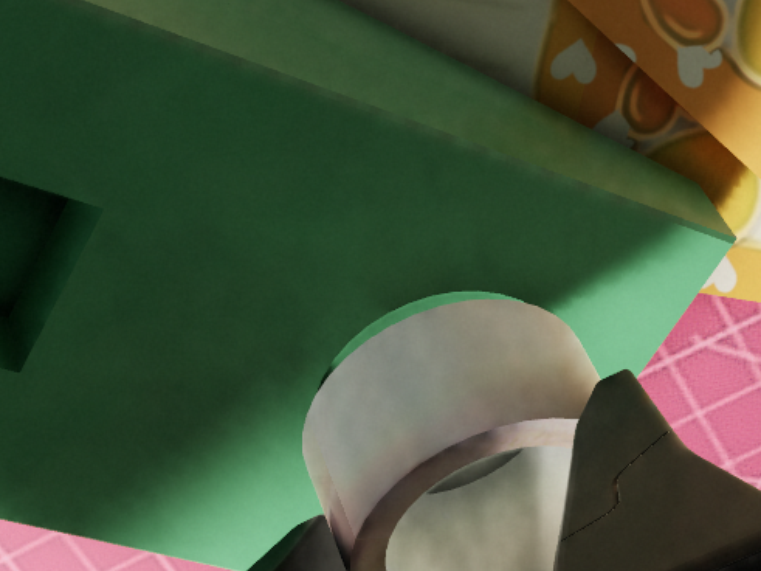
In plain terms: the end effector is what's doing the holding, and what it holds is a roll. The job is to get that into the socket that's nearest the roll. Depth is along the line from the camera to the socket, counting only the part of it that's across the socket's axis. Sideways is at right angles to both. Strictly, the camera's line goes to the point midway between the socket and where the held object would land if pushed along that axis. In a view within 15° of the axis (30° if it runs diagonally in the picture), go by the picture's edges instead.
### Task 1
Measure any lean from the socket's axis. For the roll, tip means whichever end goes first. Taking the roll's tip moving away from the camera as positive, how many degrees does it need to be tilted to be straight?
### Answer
7°
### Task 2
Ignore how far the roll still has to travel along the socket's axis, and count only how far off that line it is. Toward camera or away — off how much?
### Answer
19.3 mm toward the camera.
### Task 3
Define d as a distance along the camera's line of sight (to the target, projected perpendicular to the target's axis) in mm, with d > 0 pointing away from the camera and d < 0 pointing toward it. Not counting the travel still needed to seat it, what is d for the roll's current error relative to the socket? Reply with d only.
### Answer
-19.3
